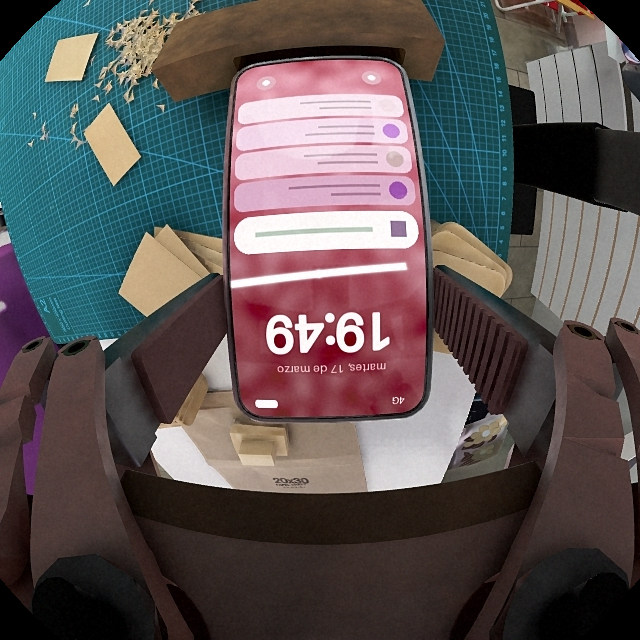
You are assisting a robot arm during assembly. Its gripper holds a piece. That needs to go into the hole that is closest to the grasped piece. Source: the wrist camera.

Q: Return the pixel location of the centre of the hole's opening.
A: [318, 55]
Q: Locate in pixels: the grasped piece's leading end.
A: [318, 62]
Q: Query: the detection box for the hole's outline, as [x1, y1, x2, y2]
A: [231, 48, 406, 75]
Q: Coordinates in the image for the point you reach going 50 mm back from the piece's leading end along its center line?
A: [322, 152]
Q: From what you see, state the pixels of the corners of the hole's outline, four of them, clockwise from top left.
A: [231, 58], [406, 48], [402, 67], [238, 75]
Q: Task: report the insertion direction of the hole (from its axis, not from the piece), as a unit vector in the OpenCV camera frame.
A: [-0.02, -1.00, 0.03]
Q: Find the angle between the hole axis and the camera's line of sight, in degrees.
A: 35 deg
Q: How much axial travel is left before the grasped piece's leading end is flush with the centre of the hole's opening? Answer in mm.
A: 3 mm
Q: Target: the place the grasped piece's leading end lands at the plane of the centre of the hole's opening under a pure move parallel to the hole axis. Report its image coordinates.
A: [318, 59]
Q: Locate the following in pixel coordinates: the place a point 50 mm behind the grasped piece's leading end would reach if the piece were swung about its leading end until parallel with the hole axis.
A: [320, 143]
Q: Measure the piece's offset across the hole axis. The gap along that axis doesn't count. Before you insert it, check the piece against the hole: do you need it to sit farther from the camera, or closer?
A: Closer
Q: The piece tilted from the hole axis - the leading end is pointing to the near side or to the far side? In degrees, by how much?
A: near side, 8 deg
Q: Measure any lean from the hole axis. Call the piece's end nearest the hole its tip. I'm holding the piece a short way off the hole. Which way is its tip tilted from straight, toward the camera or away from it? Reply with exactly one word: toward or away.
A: toward
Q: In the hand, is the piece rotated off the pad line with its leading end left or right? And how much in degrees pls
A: 0 deg
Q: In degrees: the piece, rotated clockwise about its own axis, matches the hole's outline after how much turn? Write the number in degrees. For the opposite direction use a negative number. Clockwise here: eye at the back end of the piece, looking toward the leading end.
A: -1
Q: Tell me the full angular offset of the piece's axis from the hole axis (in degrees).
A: 8 deg
